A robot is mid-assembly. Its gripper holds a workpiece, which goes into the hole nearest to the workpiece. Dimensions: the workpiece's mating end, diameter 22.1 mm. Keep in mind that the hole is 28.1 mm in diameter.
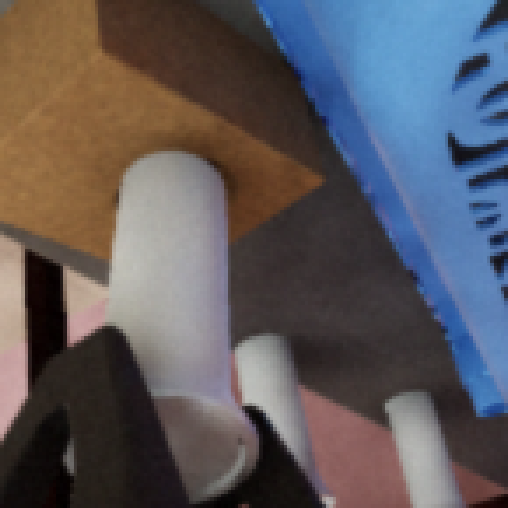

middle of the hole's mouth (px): (177, 197)
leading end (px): (173, 191)
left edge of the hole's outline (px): (114, 206)
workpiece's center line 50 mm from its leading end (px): (164, 377)
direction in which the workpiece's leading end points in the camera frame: [-0.04, -0.70, 0.72]
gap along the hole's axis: 4.7 mm
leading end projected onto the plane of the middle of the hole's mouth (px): (170, 174)
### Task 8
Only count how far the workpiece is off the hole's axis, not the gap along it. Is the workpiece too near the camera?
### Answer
Yes
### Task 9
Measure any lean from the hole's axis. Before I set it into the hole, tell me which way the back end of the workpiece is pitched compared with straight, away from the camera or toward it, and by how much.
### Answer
Toward the camera by 14.5°
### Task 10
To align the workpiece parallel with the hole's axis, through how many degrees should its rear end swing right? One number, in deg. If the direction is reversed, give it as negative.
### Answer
7.0
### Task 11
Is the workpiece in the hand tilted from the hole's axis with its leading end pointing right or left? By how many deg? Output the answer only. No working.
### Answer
right, 7.0°
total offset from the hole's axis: 8.7 mm
